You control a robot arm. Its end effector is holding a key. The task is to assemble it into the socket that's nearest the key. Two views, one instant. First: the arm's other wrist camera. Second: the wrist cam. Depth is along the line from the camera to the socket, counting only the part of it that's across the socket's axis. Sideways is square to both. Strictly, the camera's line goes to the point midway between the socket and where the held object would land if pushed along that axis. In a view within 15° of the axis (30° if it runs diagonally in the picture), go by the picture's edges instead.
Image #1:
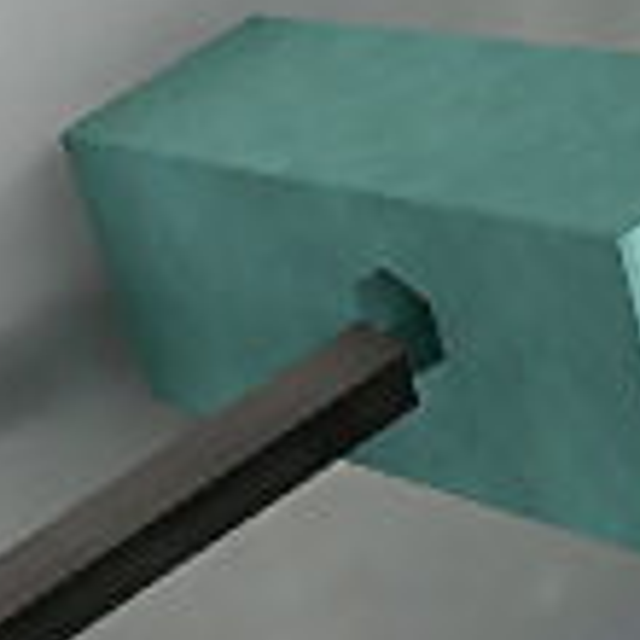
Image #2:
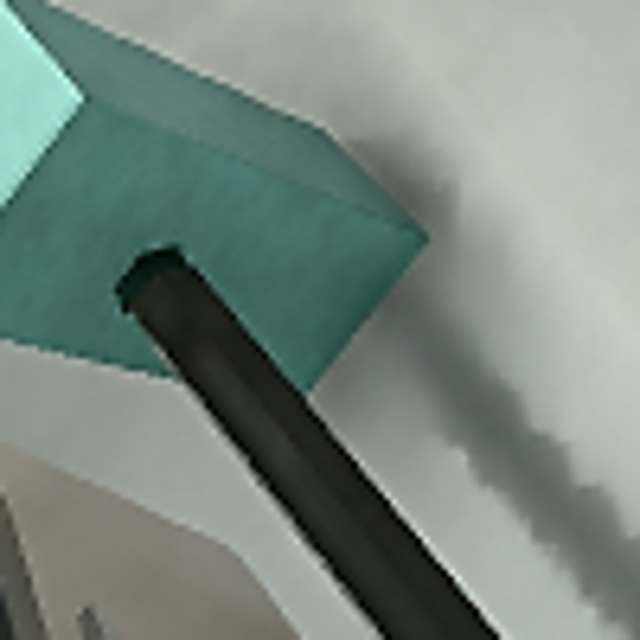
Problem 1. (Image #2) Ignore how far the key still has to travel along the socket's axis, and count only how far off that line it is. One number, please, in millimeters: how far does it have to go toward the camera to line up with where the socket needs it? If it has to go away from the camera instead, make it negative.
-2.7 mm
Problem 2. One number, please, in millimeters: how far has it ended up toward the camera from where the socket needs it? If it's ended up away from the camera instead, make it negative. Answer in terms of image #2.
+2.7 mm
